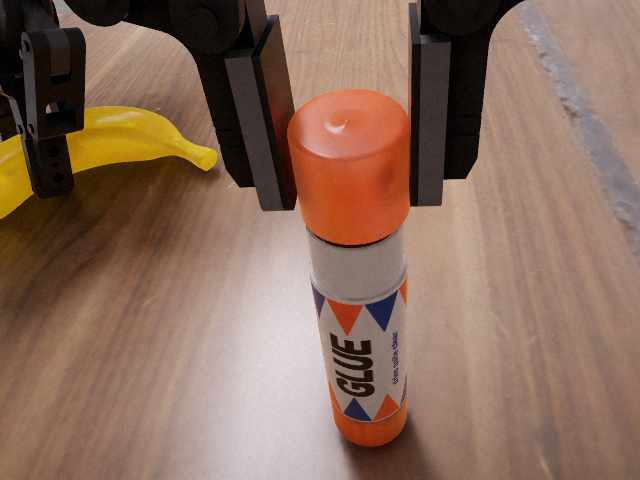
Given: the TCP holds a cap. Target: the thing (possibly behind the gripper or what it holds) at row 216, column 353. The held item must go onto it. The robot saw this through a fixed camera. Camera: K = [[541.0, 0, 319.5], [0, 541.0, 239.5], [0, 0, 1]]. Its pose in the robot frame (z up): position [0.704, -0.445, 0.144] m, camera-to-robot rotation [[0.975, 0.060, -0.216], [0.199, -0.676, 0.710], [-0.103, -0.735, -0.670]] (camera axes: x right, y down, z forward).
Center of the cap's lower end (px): (355, 203)
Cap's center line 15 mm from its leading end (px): (350, 156)
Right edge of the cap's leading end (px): (410, 198)
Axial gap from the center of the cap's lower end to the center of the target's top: 3.8 mm
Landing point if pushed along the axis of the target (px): (355, 215)
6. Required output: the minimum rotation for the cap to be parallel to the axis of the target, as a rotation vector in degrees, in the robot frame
[-6, 0, 0]
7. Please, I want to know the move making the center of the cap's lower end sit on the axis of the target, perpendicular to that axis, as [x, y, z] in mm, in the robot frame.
[-0.5, -0.4, 0.0]
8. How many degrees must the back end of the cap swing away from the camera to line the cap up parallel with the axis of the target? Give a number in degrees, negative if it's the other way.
6.2
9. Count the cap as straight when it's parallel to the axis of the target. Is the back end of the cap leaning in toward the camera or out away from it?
toward
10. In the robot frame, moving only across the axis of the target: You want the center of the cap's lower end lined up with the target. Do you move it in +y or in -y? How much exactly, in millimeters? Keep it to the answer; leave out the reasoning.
0.4 mm -y
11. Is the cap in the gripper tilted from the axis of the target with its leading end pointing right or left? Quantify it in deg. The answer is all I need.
0.9° right
